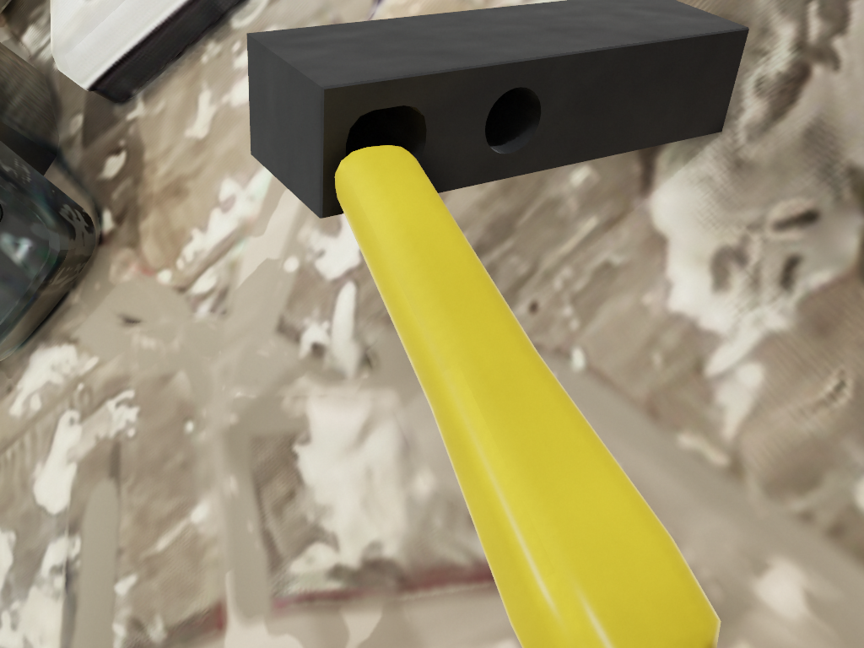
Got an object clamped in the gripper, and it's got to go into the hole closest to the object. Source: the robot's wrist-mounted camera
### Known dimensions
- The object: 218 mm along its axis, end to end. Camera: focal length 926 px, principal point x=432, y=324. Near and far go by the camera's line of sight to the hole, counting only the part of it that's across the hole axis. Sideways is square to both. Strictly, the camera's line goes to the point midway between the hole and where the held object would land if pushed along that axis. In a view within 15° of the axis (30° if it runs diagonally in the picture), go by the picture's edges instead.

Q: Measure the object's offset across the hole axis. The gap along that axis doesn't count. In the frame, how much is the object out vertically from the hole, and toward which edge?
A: 5 mm, toward the bottom edge
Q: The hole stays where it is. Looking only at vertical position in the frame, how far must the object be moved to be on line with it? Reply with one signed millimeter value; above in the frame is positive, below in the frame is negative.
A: +5 mm
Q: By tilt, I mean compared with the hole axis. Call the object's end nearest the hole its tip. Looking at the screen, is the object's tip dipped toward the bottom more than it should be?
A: No
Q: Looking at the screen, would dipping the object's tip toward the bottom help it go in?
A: Yes
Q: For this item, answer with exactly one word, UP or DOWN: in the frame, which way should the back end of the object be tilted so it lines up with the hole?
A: UP
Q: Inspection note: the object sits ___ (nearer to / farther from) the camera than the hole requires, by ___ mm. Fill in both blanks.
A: Nearer to, 2 mm
